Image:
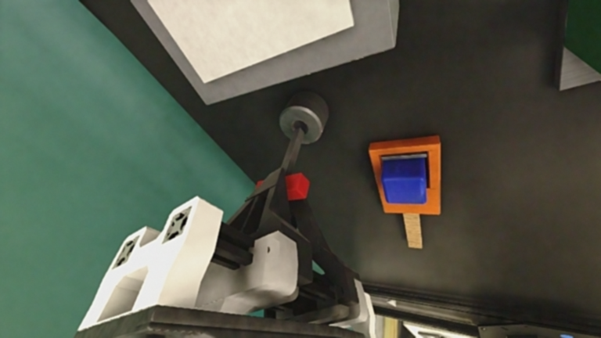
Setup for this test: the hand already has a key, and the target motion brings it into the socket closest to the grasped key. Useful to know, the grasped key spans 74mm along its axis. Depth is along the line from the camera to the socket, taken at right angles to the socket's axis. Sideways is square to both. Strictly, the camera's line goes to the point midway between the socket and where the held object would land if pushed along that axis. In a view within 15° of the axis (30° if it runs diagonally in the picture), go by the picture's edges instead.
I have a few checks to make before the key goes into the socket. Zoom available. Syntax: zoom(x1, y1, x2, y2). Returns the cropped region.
zoom(250, 90, 350, 190)
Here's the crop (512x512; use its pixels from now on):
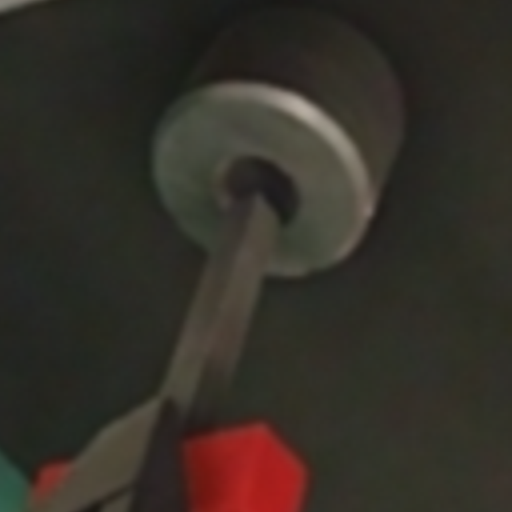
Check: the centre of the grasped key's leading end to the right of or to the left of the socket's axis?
Right
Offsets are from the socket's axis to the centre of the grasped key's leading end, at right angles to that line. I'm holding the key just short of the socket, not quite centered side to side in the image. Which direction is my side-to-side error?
Rightward.
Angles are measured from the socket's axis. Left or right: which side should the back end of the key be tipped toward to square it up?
Left
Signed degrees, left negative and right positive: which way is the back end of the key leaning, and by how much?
+7°
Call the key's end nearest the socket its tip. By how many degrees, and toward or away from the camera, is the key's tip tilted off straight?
3 degrees, toward the camera.
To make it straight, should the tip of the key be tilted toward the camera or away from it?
The tip should be tilted 3° away from the camera.
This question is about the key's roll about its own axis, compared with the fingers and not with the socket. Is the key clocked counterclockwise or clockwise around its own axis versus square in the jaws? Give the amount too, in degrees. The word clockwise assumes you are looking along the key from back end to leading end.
Can't tell exactly from this view: probably between 27° clockwise and 3° counterclockwise. I'd look again from closer, or from another side.
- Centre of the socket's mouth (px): (255, 191)
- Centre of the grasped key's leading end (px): (254, 211)
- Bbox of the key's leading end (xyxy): [225, 190, 283, 231]
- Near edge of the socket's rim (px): (271, 161)
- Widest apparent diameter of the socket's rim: 86 px
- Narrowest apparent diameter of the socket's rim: 66 px
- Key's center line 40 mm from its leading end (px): (200, 376)
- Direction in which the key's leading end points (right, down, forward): [0.22, -0.79, 0.57]
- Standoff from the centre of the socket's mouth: 5 mm
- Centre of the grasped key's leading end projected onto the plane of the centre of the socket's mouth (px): (261, 196)
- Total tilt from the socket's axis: 8°
